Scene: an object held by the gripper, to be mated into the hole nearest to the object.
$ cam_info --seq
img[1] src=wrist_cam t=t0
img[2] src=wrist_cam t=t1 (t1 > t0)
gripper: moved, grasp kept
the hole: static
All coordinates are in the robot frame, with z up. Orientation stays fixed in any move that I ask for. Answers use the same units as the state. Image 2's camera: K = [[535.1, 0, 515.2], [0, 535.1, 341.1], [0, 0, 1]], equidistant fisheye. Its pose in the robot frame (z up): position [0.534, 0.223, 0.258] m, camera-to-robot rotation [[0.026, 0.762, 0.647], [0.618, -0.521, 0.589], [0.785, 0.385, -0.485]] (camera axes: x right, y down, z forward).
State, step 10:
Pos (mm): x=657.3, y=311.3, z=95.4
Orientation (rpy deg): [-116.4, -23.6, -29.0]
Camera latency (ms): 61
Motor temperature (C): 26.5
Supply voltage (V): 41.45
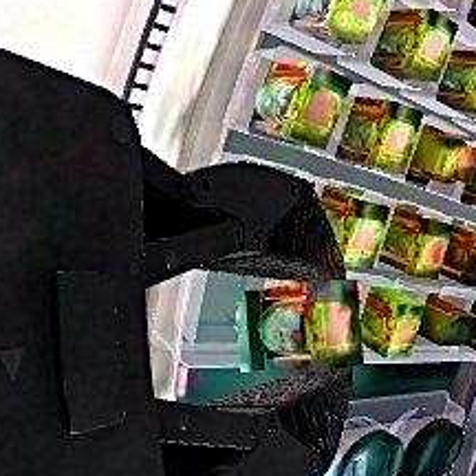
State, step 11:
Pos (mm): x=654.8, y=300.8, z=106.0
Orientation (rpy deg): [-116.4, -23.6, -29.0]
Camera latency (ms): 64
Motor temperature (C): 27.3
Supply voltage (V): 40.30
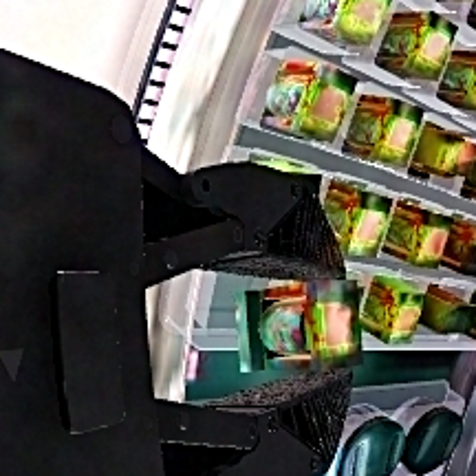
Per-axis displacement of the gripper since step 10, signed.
x=-2.5, y=-10.5, z=10.6
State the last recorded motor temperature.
27.3 C
